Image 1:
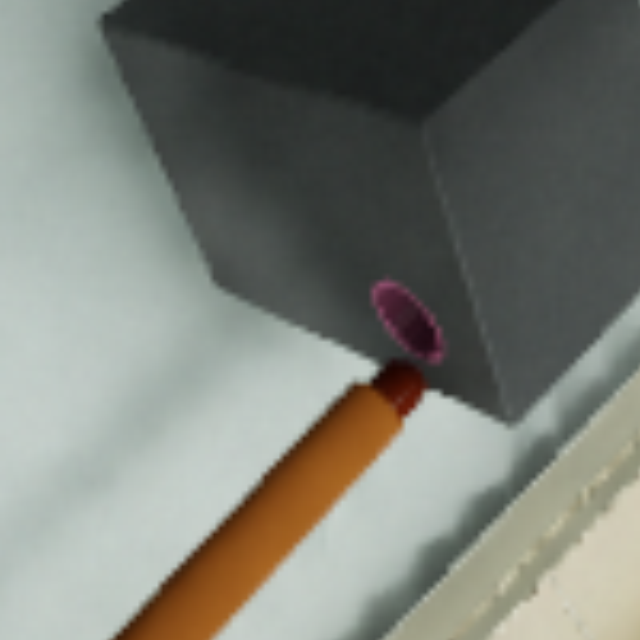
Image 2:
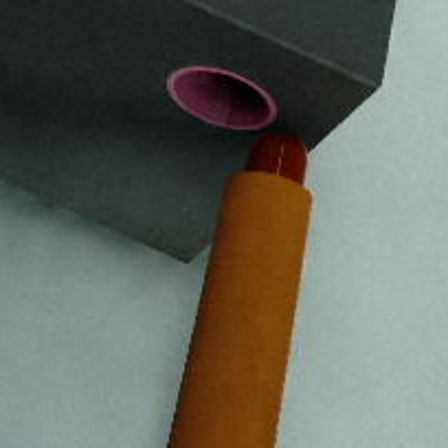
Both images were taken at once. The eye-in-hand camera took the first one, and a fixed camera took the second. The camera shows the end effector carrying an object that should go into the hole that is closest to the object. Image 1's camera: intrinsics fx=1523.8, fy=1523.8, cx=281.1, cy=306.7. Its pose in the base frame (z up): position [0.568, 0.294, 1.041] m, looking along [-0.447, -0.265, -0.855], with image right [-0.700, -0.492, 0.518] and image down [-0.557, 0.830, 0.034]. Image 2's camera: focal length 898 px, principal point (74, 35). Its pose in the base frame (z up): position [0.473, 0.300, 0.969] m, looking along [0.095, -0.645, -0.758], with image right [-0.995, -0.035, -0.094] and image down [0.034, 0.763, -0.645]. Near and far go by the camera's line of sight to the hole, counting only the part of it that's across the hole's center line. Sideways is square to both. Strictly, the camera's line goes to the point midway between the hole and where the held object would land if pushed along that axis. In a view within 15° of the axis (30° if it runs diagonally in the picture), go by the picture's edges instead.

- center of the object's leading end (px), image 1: (413, 370)
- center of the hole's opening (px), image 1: (408, 321)
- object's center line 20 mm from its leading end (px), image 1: (317, 473)
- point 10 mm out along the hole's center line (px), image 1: (358, 370)
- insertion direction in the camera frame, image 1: [0.68, -0.62, 0.39]
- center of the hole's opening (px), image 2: (221, 99)
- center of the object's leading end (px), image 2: (281, 140)
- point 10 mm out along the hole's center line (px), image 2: (200, 165)
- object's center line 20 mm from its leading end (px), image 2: (252, 287)
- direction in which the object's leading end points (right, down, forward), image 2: [0.30, -0.74, 0.60]
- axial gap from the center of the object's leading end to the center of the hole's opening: 1.1 mm
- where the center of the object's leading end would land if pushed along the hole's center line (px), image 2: (282, 133)
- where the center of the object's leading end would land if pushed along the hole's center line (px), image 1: (418, 365)
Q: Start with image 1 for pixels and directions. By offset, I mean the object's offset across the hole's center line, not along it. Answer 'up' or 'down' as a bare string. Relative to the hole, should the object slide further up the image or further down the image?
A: up
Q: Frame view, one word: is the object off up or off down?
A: down
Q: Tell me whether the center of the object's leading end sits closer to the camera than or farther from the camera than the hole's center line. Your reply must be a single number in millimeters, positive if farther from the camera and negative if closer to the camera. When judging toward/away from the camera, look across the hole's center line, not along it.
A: 7.4
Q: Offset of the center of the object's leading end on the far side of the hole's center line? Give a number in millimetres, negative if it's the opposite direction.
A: 7.4
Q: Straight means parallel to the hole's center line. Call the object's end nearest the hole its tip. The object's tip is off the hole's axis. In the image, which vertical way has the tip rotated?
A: Up
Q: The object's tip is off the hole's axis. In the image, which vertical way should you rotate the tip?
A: Down
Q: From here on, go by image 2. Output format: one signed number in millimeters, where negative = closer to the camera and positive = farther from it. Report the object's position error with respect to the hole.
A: 3.5
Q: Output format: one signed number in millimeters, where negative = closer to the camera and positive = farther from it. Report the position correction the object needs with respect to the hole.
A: -3.5
